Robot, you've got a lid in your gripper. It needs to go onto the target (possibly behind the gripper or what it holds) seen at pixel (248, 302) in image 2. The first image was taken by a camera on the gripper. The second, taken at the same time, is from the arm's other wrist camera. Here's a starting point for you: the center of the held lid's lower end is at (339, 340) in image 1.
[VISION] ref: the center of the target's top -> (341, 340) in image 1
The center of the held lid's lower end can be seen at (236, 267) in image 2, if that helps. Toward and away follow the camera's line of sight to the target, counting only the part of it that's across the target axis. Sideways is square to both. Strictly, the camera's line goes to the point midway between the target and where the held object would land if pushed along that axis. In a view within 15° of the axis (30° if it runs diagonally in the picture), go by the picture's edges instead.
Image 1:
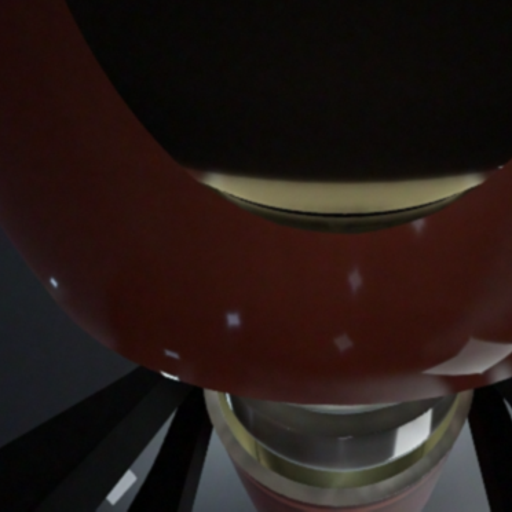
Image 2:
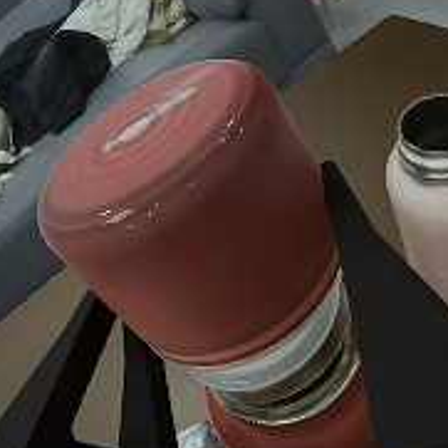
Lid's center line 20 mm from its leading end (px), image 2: (200, 218)
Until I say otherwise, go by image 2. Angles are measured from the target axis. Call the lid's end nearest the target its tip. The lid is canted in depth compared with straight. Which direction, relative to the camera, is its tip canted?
Toward the camera
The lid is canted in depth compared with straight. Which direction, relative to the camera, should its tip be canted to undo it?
Away from the camera
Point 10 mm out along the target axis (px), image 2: (232, 283)
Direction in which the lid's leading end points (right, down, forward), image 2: [0.51, 0.64, 0.58]
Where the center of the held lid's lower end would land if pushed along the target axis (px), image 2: (248, 283)
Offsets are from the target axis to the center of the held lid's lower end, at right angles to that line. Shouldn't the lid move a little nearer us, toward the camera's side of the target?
Yes
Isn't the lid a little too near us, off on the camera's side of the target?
No
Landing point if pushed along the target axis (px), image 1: (339, 316)
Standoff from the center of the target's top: 9 mm
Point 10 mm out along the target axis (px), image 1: (340, 367)
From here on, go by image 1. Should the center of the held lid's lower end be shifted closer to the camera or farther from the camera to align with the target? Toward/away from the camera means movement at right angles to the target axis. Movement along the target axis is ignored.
Closer
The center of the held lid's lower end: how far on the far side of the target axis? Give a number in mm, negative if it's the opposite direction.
6
